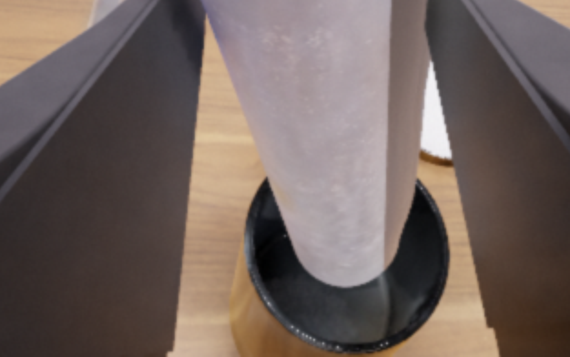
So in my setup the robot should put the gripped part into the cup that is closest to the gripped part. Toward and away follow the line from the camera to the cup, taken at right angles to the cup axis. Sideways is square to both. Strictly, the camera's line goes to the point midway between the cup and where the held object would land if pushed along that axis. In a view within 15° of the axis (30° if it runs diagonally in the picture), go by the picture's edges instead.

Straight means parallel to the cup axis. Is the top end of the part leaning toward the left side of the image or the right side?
Left side

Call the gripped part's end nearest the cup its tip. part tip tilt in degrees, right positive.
9

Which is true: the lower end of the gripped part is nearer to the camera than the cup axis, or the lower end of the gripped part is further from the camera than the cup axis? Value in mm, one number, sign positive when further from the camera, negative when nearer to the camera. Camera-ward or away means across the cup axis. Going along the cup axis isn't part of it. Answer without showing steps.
-3.2

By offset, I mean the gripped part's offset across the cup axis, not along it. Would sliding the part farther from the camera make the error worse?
No

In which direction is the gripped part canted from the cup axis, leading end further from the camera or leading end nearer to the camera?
further

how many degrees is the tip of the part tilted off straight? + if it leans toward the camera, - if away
-11°
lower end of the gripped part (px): [345, 229]
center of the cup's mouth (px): [349, 236]
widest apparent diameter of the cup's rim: 201 px
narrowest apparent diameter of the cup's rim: 184 px
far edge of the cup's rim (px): [388, 160]
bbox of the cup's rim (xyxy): [252, 148, 442, 343]
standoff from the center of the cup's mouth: 10.8 mm
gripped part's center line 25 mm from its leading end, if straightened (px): [358, 205]
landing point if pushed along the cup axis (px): [341, 239]
